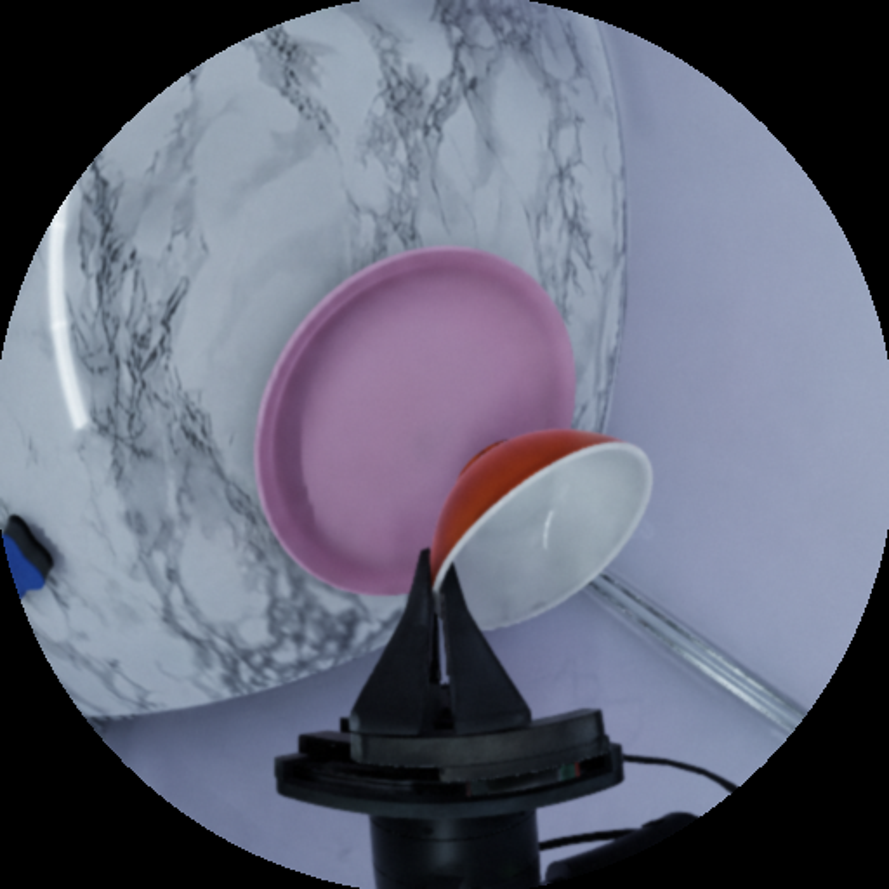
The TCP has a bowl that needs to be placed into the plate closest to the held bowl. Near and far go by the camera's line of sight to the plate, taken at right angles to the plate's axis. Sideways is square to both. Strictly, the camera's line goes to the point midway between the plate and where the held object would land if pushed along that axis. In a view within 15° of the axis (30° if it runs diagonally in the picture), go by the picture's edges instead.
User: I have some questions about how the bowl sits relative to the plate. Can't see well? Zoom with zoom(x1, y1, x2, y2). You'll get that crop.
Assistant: zoom(70, 90, 620, 640)
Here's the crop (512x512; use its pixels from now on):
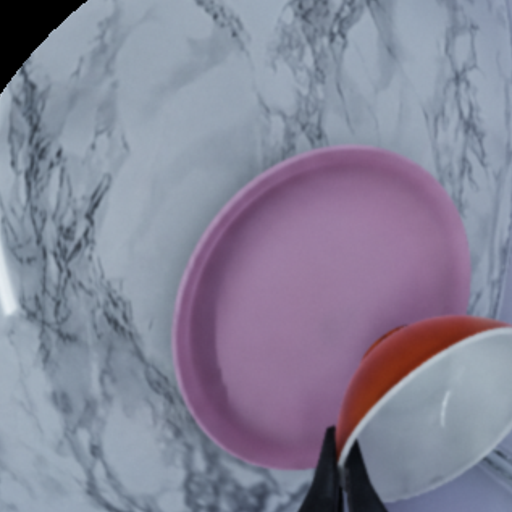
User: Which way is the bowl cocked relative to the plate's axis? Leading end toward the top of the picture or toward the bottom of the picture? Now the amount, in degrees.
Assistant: up, 13°
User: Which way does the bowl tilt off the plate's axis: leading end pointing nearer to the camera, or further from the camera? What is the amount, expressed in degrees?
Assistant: further, 8°
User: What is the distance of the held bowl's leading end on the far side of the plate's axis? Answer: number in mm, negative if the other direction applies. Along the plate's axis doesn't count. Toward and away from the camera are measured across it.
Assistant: 29
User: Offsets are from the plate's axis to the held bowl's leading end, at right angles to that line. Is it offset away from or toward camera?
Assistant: Away
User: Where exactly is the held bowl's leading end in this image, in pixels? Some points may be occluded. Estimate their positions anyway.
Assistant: (402, 366)
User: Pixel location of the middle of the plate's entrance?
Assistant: (366, 336)
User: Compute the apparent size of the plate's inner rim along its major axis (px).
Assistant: 338 px
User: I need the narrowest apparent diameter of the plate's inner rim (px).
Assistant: 266 px
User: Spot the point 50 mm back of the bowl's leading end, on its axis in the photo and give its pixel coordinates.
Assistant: (448, 425)
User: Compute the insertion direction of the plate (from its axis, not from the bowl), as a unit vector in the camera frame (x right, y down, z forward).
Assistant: [-0.56, -0.38, 0.74]
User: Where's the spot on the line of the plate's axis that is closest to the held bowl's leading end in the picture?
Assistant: (379, 345)
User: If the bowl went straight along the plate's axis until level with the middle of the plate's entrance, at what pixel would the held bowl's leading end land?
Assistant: (390, 358)
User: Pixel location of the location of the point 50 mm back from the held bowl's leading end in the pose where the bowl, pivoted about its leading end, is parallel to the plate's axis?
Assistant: (467, 411)
